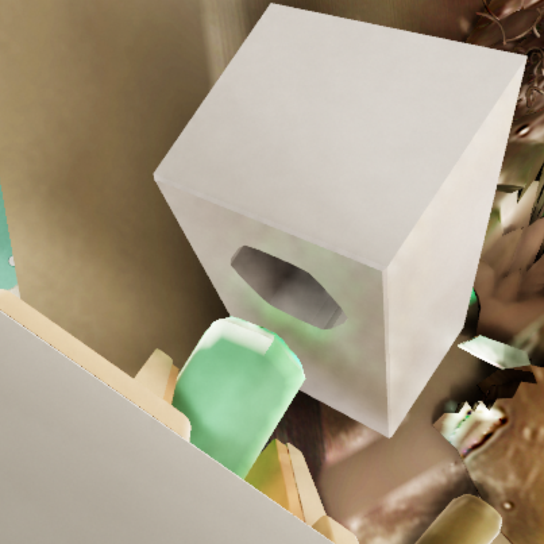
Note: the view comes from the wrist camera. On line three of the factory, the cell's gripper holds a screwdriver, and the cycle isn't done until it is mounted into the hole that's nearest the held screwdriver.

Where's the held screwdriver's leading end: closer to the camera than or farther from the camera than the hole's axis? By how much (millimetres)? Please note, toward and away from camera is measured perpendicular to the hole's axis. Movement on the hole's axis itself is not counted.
Farther, 19.6 mm
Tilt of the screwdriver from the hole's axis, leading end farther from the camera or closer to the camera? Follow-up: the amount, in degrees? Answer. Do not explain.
Farther, 11 degrees
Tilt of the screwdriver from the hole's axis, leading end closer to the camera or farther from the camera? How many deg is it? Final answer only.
Farther, 11 degrees
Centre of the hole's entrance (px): [286, 290]
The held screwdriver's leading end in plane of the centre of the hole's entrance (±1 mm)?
No
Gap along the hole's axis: 6.2 mm
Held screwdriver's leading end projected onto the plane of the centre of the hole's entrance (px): [276, 320]
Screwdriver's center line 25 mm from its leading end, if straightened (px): [196, 440]
